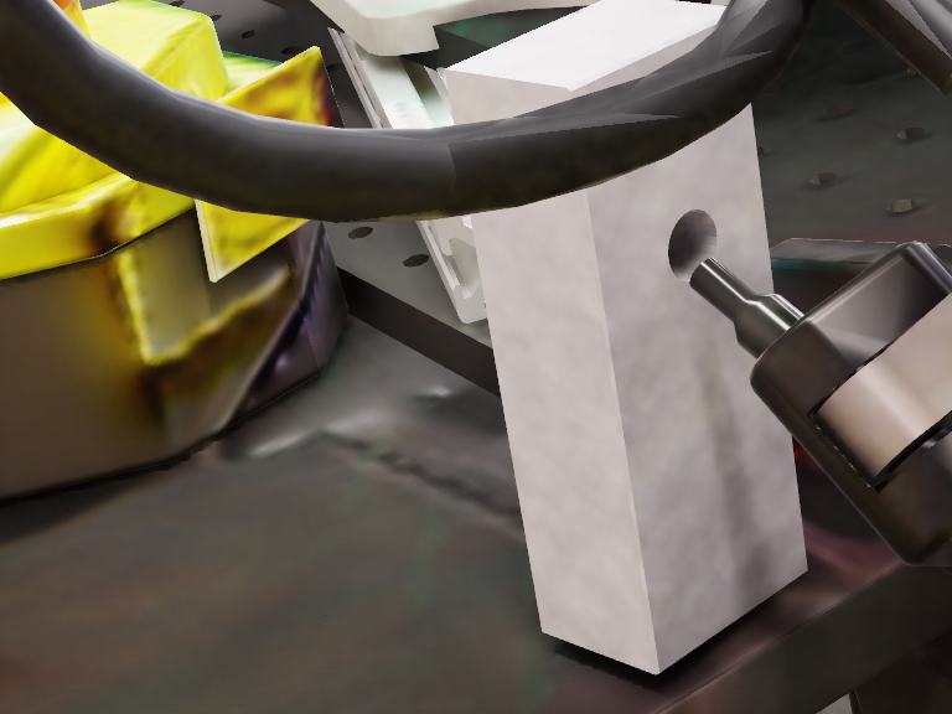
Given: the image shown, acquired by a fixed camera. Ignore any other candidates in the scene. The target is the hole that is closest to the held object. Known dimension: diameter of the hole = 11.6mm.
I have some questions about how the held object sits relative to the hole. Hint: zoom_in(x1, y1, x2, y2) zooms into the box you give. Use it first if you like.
zoom_in(630, 180, 840, 390)
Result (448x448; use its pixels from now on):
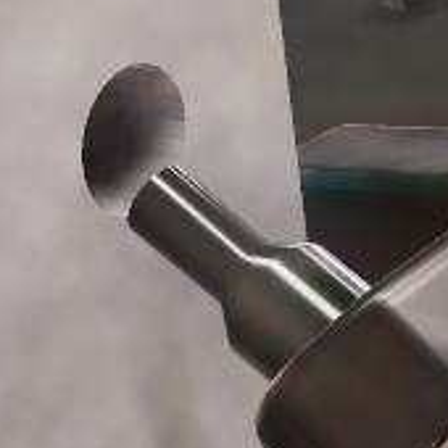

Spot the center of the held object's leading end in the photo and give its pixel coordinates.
(157, 199)

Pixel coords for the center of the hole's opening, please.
(134, 140)

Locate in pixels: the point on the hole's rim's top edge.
(150, 63)

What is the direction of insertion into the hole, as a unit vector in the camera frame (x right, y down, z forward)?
[-0.69, -0.19, 0.70]

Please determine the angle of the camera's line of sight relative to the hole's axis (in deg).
50°

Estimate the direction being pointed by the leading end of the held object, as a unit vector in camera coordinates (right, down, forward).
[-0.63, -0.58, 0.52]

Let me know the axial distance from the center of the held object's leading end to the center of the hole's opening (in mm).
4.5 mm

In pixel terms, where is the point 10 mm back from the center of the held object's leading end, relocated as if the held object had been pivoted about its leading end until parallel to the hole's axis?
(261, 222)

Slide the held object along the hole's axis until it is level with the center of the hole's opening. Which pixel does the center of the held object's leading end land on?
(111, 189)

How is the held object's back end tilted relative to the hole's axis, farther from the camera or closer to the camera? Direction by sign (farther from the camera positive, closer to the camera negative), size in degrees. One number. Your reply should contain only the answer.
8

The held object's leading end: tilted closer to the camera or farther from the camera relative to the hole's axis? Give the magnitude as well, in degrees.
Closer, 8°

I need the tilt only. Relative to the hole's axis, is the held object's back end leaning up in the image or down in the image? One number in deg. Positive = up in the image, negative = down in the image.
-24

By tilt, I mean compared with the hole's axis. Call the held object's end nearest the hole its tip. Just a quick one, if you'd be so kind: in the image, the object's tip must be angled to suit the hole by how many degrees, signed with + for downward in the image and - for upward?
+24°

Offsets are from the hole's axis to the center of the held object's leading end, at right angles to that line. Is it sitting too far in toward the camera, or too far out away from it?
Too far in toward the camera

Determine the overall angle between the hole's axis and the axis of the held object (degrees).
25°
